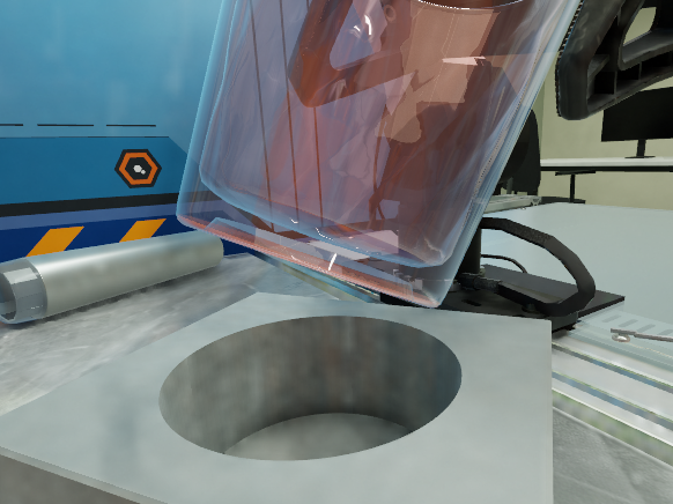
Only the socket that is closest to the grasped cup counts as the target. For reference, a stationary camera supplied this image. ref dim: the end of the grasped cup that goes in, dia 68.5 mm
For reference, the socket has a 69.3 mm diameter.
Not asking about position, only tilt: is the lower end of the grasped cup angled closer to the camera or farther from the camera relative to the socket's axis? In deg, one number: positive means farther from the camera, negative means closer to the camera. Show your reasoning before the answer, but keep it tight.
If it were straight, the grasped cup would be seen about 76° from end-on
It's seen about 91° from end-on
Its rear end leans 91 - 76 = 15° farther from the camera, so its lower end points closer to the camera
Final answer: -15

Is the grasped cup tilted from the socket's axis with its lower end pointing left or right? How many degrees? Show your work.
Lower end at (311, 268)
50 mm back along its center line: (380, 64)
If it were straight, that would be at (294, 25)
The difference has a component of 88.4 px right
At about 4.61 px/mm, that's 88.4 / 4.61 = 19.2 mm
Its rear end leans asin(19.2 / 50) = 23° that way, so its lower end points left
Final answer: left, 23°
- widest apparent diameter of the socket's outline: 304 px
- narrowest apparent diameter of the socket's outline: 142 px
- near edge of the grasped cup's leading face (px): (328, 272)
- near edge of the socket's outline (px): (321, 458)
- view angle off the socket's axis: 64°
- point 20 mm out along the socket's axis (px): (309, 286)
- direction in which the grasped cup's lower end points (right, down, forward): [-0.32, 0.95, -0.03]
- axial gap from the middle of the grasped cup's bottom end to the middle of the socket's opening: 24.1 mm
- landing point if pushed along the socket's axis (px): (317, 363)
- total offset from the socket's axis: 1.0 mm
